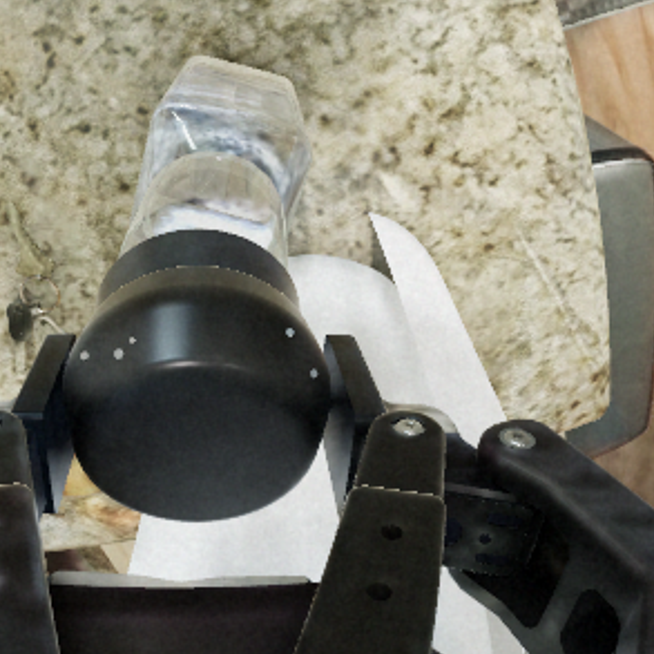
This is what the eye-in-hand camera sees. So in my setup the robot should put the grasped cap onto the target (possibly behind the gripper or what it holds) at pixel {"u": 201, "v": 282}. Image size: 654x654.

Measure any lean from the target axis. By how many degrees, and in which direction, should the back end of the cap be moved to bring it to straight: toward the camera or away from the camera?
3°, toward the camera
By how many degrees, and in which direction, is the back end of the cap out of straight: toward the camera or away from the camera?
3°, away from the camera
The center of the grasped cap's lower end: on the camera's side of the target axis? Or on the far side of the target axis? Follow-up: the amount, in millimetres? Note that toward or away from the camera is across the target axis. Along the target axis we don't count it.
far side, 0.3 mm
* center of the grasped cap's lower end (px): [197, 318]
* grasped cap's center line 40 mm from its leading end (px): [195, 449]
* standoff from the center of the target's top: 16.4 mm
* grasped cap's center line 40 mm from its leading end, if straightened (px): [174, 439]
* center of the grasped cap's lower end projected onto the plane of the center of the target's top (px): [203, 283]
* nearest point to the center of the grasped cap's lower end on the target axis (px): [194, 317]
